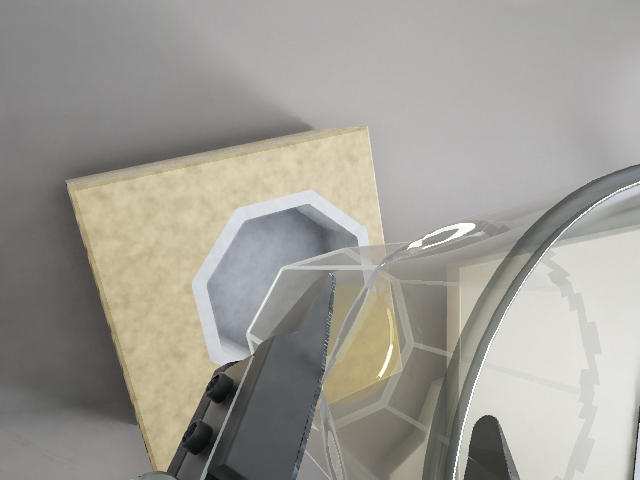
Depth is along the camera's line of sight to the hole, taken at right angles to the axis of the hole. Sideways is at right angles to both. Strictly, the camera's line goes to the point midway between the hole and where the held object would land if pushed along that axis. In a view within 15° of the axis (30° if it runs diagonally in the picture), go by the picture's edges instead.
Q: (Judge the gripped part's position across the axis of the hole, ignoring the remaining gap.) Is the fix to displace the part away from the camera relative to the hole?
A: No
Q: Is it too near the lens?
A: No
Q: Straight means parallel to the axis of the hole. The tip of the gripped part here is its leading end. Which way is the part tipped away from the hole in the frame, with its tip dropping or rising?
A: dropping
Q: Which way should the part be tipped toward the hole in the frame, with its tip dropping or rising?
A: rising
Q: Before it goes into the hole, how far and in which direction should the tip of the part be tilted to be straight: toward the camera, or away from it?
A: 9° toward the camera
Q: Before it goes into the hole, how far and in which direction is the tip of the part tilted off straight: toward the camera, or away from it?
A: 9° away from the camera
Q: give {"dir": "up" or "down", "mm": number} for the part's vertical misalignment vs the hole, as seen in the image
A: {"dir": "down", "mm": 6.7}
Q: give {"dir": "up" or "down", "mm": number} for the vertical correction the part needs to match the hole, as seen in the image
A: {"dir": "up", "mm": 6.7}
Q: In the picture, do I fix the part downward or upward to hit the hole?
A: Fix it upward in the picture.
